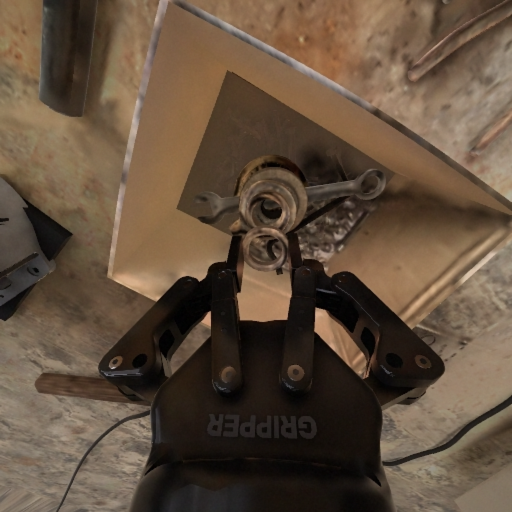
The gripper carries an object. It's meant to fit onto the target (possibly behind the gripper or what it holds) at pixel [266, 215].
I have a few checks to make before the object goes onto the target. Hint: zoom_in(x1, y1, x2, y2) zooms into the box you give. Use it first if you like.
zoom_in(190, 160, 320, 290)
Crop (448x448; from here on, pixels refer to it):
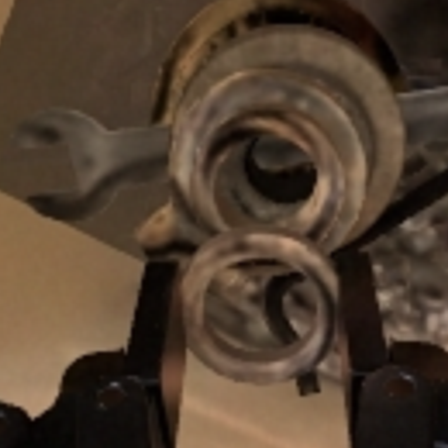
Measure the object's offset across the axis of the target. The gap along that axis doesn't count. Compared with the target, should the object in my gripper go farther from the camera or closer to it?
It should go closer to the camera.
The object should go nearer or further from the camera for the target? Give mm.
Nearer, 19.1 mm.
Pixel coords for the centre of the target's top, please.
(265, 192)
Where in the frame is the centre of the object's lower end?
(260, 301)
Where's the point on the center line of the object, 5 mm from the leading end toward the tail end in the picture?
(260, 312)
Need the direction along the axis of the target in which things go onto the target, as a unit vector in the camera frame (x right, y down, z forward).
[0.04, -0.50, 0.87]
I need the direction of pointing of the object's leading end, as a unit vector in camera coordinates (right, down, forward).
[0.05, -0.48, 0.88]
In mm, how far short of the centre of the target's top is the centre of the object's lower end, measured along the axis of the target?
16.1 mm
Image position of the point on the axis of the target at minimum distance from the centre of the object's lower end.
(265, 219)
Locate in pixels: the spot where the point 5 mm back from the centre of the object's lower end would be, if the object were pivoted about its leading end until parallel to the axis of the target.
(260, 312)
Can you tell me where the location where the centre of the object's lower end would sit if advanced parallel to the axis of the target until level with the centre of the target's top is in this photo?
(261, 269)
